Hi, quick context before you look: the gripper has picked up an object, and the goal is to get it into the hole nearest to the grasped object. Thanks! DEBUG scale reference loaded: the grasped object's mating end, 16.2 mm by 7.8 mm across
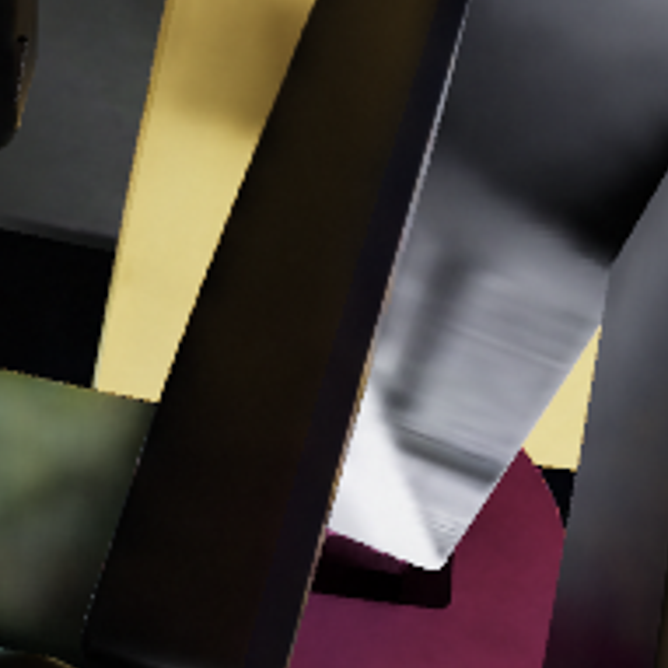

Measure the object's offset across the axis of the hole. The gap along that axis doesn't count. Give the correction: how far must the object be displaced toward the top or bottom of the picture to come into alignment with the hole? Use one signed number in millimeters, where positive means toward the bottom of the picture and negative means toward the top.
+4.2 mm

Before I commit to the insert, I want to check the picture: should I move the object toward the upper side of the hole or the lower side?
Move it toward the lower side in the picture.

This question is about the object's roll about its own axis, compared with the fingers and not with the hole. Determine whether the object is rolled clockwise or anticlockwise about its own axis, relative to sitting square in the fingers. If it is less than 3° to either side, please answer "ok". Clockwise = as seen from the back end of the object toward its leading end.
Clockwise

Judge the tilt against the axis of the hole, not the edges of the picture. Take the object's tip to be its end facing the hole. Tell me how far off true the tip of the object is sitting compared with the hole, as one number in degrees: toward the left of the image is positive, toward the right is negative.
-7°

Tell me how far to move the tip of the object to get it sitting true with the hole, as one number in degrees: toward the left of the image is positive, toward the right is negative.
7°

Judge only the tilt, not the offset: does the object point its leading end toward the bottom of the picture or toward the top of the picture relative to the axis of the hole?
Up

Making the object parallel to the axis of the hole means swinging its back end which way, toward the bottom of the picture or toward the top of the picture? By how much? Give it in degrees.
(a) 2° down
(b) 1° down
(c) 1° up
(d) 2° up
d

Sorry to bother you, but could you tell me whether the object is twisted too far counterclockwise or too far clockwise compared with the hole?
Clockwise

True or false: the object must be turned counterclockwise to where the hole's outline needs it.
True
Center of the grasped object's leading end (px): x=385, y=520
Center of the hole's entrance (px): x=372, y=556
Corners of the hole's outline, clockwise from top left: x=295, y=500, x=455, y=524, x=450, y=610, x=286, y=588
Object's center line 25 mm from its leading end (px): x=413, y=460
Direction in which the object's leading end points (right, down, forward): [-0.16, 0.57, 0.80]
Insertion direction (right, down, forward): [-0.28, 0.58, 0.76]
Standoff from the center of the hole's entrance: 1.0 mm
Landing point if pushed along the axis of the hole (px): x=383, y=522
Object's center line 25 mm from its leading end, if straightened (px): x=444, y=454
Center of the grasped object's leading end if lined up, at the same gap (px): x=374, y=554
